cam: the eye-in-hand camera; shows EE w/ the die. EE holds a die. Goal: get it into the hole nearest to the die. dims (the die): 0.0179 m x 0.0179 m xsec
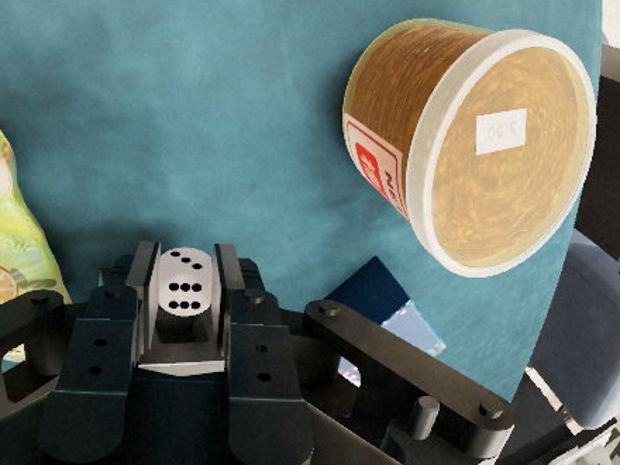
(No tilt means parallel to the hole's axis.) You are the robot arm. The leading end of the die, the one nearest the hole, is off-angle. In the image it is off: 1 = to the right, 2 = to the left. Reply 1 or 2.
1
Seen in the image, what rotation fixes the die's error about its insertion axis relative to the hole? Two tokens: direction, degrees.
anticlockwise 14.3
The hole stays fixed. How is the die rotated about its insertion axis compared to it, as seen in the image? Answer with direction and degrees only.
clockwise 14.3 degrees
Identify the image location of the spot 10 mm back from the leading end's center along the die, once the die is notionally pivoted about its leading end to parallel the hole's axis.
(189, 279)
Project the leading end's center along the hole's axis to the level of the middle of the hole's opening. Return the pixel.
(179, 321)
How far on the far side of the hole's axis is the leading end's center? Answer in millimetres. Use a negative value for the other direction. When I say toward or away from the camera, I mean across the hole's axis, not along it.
2.3
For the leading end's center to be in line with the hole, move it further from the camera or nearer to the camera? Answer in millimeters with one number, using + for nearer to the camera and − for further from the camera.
2.3
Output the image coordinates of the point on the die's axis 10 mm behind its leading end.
(185, 278)
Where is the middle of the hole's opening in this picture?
(179, 325)
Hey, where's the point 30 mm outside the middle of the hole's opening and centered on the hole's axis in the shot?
(194, 258)
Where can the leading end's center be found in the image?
(184, 301)
